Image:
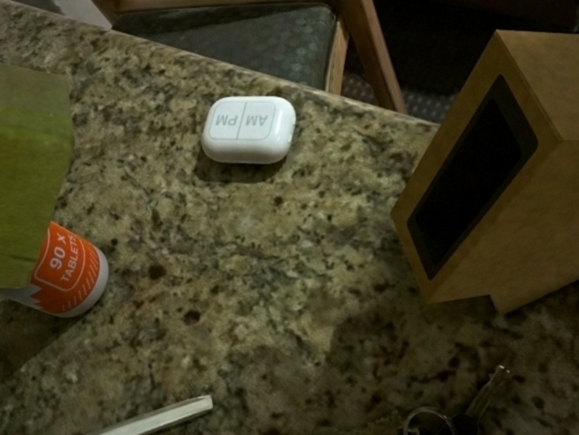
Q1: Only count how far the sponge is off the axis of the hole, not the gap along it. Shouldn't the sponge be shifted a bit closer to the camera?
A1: No
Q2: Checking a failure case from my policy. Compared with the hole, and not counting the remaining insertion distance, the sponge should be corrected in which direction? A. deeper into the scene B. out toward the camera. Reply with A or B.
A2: A
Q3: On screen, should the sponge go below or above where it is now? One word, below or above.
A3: below
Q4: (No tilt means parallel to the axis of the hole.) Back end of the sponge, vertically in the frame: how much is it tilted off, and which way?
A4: 9°, up
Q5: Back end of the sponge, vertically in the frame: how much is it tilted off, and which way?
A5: 9°, up
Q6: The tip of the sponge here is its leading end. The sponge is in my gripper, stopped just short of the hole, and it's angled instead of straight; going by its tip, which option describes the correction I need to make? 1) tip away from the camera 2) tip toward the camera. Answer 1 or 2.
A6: 2
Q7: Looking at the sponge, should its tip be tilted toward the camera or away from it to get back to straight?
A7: toward
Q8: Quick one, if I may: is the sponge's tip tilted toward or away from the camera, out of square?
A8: Away
